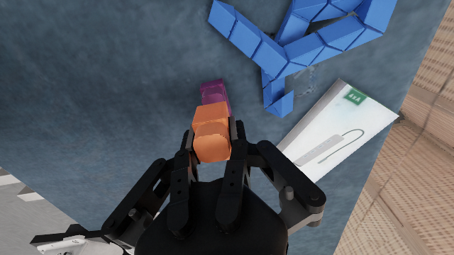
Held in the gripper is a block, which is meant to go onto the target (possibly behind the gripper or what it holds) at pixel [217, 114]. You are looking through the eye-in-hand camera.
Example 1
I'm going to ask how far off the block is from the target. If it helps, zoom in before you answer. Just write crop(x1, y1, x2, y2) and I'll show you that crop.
crop(140, 60, 280, 200)
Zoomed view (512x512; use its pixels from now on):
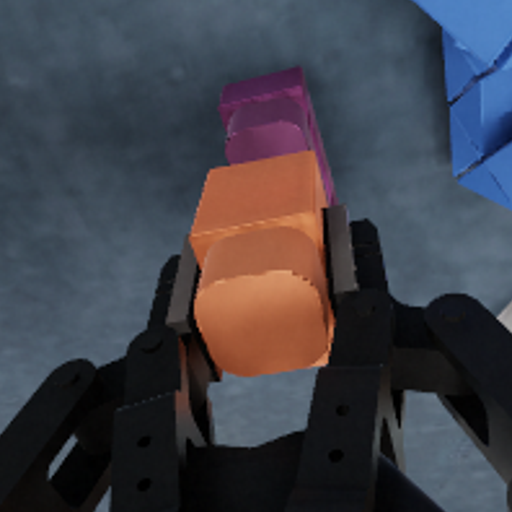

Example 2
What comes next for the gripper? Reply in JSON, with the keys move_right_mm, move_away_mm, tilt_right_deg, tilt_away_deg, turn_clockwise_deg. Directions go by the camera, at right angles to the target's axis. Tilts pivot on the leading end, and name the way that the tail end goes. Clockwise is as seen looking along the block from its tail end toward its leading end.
{"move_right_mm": -1.7, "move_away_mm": 5.6, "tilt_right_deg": 1, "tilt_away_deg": 5, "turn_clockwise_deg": -2}

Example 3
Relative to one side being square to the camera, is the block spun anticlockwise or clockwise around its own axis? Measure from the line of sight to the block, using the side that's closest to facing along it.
Anticlockwise

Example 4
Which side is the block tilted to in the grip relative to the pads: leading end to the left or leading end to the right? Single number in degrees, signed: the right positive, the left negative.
0
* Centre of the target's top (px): (282,200)
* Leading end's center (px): (286,252)
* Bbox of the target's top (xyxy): [216, 115, 340, 271]
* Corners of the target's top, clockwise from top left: (216,135), (300,115), (340,256), (267,271)
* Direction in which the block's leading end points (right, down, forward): [-0.01, -0.53, 0.85]
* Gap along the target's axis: 38.0 mm
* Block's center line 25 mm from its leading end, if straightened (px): (286,306)
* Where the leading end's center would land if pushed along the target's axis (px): (287,186)
